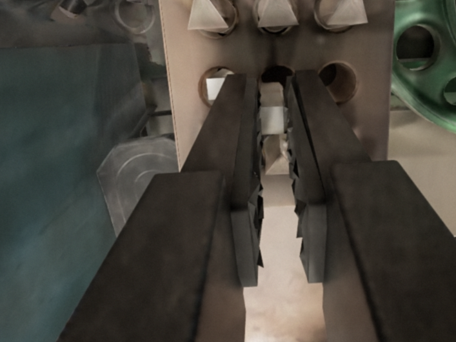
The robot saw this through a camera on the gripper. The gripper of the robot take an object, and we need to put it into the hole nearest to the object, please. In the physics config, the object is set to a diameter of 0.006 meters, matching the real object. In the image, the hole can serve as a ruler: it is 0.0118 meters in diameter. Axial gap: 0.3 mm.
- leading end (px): [272, 92]
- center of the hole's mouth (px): [278, 86]
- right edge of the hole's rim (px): [299, 86]
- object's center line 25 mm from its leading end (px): [273, 118]
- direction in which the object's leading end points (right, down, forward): [-0.02, -0.28, 0.96]
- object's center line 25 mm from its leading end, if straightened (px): [273, 112]
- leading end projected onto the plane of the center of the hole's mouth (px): [272, 92]
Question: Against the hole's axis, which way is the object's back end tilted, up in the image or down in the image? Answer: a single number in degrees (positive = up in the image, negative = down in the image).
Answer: -3
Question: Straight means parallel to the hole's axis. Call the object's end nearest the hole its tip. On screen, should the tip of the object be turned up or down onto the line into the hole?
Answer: down
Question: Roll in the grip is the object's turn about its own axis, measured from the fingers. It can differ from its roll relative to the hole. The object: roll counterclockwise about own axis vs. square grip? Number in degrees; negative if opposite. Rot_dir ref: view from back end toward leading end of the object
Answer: -1
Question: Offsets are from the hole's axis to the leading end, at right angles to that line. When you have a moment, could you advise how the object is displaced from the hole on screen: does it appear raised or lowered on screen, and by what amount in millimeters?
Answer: Lowered, 1.8 mm
